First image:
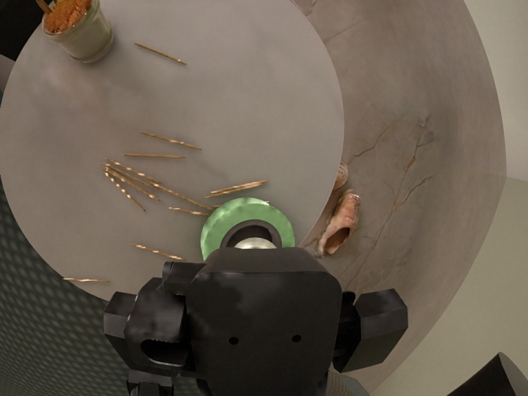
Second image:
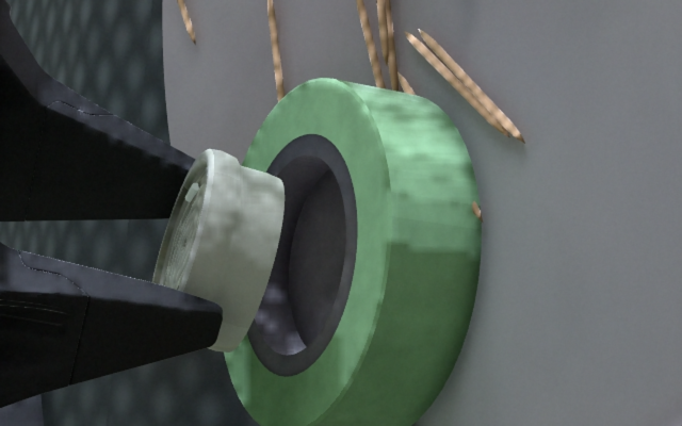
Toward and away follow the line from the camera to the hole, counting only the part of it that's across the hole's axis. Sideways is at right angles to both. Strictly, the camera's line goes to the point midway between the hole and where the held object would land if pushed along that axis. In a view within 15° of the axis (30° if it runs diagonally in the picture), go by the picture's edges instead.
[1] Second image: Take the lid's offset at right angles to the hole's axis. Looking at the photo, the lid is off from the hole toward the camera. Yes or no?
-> No

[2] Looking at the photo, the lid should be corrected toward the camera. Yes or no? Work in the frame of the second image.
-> Yes

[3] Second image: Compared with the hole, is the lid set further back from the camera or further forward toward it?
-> Further back

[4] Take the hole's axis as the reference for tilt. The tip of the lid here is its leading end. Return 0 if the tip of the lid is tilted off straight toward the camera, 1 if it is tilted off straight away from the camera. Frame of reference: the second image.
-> 0

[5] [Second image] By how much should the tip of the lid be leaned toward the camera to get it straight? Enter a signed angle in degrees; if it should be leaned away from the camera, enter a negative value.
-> -14°

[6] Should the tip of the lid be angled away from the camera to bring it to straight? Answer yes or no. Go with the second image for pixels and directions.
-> yes

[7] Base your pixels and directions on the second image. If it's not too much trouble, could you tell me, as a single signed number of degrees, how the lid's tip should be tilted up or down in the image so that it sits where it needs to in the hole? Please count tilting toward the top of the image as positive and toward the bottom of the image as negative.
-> +9°

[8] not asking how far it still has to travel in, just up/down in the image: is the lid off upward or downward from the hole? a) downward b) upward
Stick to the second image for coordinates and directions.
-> a
